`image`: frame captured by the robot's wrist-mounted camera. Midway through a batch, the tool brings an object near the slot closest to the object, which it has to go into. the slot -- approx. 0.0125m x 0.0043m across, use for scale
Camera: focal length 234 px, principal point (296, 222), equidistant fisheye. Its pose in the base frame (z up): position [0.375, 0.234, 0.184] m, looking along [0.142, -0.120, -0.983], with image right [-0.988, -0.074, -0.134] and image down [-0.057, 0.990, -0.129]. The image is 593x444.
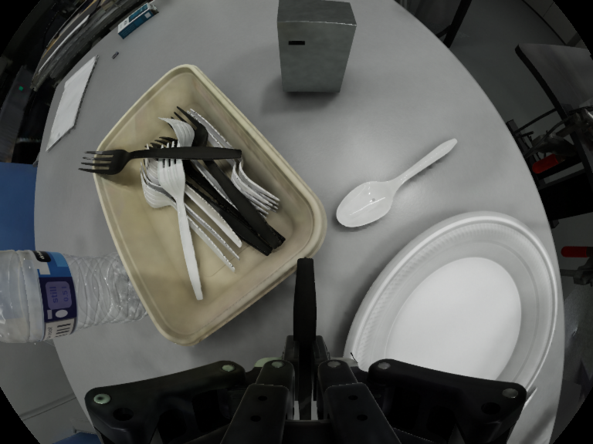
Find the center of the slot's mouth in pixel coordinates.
(296, 42)

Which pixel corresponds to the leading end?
(305, 256)

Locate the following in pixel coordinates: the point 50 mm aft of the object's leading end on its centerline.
(306, 349)

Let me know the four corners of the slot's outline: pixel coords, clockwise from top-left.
(288, 40), (305, 40), (305, 45), (288, 45)

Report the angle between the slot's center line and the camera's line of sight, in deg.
38.6°

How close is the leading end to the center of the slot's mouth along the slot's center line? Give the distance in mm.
151 mm

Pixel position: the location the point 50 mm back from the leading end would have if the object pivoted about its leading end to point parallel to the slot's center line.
(304, 351)

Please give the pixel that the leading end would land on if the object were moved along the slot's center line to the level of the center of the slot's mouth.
(302, 40)

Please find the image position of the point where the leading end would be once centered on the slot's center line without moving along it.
(296, 256)

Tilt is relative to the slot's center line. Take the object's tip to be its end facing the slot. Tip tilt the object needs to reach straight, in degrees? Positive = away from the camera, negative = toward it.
+3.1°

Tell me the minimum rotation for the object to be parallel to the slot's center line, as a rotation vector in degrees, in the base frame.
[3, 0, -1]

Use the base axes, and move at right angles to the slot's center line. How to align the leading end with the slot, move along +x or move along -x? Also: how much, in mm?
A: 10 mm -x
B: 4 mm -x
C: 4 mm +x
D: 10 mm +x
C

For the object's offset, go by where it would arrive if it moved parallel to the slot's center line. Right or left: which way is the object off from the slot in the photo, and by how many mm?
Right, 4 mm

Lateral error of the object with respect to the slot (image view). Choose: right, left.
Right

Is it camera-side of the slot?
Yes.

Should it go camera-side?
No.

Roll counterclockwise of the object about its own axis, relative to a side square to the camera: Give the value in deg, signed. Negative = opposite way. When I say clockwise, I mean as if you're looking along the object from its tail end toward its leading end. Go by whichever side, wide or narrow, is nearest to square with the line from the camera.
-4.2

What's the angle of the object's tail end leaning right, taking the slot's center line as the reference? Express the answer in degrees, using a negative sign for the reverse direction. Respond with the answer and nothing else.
0.9
